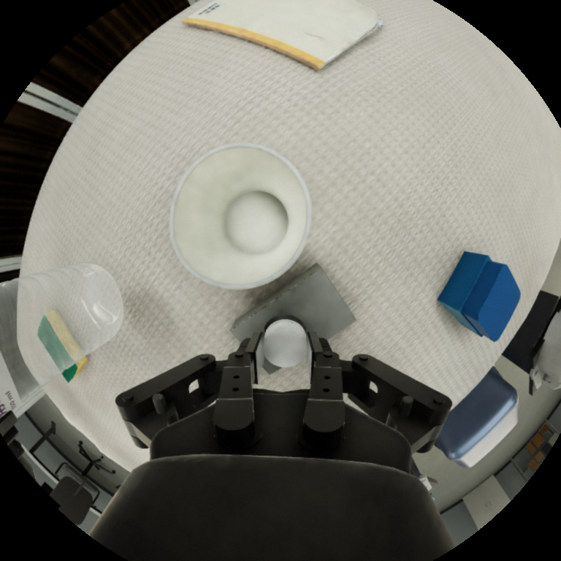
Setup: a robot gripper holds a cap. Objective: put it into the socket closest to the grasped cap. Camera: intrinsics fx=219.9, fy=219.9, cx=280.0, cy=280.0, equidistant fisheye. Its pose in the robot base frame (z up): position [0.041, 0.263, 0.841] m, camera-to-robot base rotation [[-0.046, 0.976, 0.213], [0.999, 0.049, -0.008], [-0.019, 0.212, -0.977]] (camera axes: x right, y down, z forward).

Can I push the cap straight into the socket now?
Yes. It's lined up and straight, so guide it straight in.
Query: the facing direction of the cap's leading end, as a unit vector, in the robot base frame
[0.03, 0.02, -1.00]
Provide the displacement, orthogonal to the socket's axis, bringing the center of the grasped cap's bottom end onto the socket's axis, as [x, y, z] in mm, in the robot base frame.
[0.1, -0.3, 0.0]
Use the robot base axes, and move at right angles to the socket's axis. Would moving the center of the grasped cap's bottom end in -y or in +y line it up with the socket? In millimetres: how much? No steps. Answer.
-y, 0.3 mm
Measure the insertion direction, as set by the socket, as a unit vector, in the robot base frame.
[0.00, 0.00, -1.00]
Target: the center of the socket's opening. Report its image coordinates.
(285, 334)
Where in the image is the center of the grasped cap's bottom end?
(285, 338)
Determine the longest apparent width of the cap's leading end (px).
42 px
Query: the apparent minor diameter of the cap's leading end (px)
37 px
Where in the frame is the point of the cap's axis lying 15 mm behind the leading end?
(284, 347)
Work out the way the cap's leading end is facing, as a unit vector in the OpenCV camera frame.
[0.04, -0.19, 0.98]
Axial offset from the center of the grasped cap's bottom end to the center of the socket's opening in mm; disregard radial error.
7.0 mm
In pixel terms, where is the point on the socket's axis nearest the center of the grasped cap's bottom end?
(285, 338)
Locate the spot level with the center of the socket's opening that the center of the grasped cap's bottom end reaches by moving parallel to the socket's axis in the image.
(285, 334)
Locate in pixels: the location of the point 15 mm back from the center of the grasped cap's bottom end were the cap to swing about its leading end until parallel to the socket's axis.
(285, 348)
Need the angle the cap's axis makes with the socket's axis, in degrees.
2.0°
